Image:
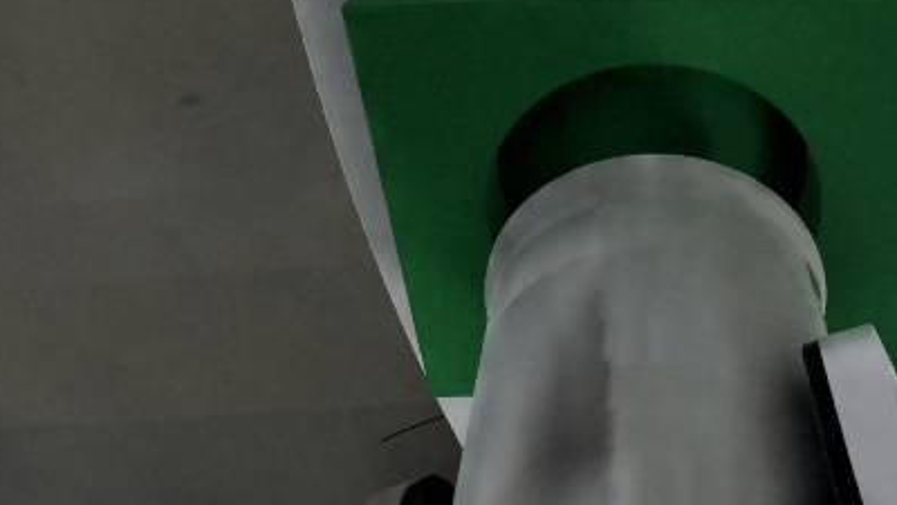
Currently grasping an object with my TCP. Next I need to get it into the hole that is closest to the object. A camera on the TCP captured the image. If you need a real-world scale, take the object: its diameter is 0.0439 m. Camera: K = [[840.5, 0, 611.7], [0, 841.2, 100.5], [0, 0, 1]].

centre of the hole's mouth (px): [652, 214]
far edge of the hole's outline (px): [654, 339]
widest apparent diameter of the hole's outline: 336 px
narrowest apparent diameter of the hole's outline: 275 px
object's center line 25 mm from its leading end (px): [657, 450]
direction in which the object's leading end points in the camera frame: [0.03, -0.48, 0.87]
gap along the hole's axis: 8 mm
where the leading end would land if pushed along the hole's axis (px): [653, 250]
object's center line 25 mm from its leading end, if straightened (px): [656, 449]
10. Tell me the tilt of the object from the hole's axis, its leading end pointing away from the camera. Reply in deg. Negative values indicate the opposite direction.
-0.7
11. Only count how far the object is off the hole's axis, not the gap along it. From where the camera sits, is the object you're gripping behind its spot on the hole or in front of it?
Behind
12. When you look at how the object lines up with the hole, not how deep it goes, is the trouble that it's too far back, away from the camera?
Yes
